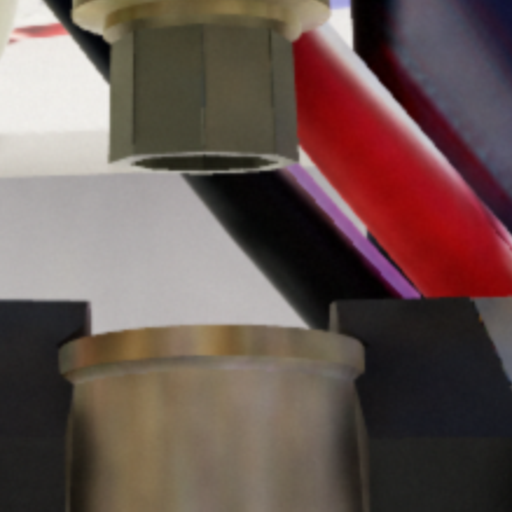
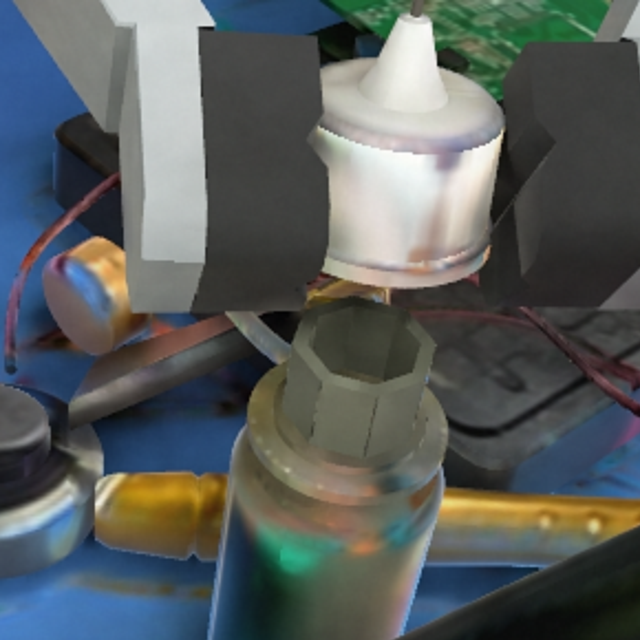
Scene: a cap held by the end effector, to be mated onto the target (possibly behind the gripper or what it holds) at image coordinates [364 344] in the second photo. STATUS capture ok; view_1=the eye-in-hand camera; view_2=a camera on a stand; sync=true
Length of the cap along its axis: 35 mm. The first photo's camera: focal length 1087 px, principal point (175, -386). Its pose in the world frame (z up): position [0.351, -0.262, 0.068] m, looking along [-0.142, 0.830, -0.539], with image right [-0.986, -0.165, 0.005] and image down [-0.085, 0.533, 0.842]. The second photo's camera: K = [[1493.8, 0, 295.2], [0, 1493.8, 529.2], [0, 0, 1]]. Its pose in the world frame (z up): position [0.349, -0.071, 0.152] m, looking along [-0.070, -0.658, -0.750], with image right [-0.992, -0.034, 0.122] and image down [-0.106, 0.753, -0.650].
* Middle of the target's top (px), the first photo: (203, 163)
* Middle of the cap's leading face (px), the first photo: (210, 351)
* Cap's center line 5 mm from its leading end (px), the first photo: (213, 448)
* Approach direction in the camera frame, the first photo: [-0.01, -0.84, 0.54]
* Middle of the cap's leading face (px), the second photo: (381, 230)
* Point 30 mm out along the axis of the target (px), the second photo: (424, 59)
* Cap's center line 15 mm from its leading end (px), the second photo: (406, 68)
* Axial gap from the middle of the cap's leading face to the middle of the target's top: 11 mm
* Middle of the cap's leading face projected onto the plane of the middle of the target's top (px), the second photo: (362, 325)
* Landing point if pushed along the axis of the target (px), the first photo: (207, 159)
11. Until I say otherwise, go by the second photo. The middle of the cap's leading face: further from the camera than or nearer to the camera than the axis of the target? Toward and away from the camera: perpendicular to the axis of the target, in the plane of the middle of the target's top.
Further
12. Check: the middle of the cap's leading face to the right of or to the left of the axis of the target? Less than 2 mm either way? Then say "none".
none
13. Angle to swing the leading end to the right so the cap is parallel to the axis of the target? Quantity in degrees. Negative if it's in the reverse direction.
-3
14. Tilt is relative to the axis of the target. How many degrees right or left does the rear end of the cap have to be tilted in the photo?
3° right.
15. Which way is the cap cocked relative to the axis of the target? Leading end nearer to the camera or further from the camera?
Nearer
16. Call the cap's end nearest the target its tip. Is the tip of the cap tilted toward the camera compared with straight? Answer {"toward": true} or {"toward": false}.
{"toward": true}
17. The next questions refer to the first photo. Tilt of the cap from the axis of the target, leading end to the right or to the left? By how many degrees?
0°
